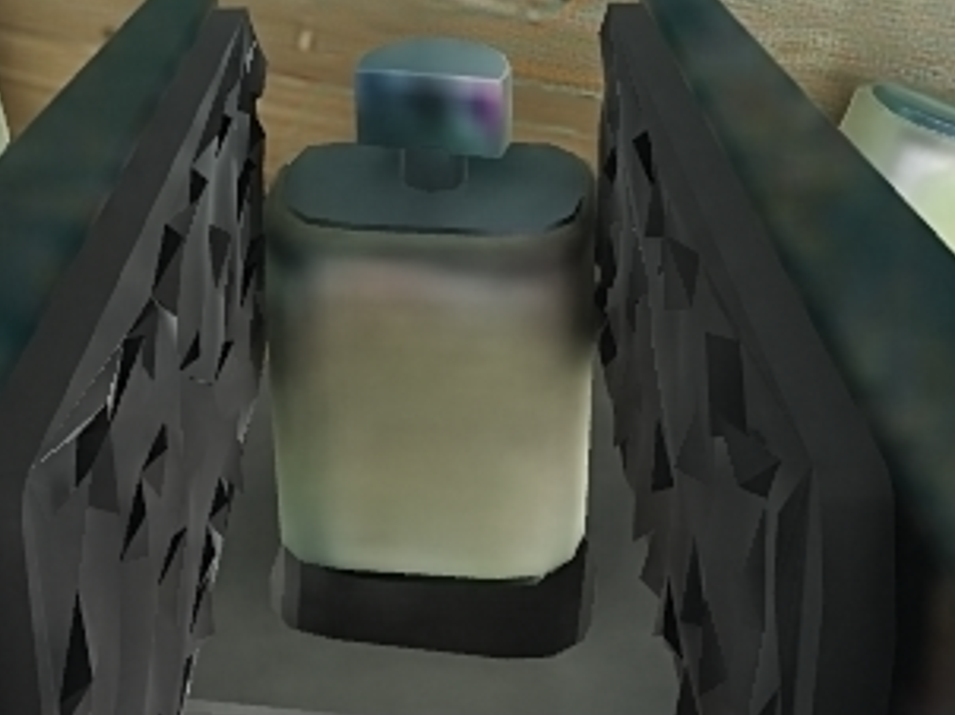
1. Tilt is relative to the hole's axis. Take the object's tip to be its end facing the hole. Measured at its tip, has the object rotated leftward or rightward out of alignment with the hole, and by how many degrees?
Rightward, 4°
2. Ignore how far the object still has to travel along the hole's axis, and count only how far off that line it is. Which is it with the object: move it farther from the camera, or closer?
Move it closer to the camera, 2.0 mm.
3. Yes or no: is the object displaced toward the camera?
No
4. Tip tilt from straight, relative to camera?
6° away from the camera.
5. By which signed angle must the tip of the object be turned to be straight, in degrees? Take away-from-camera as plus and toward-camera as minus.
-6°
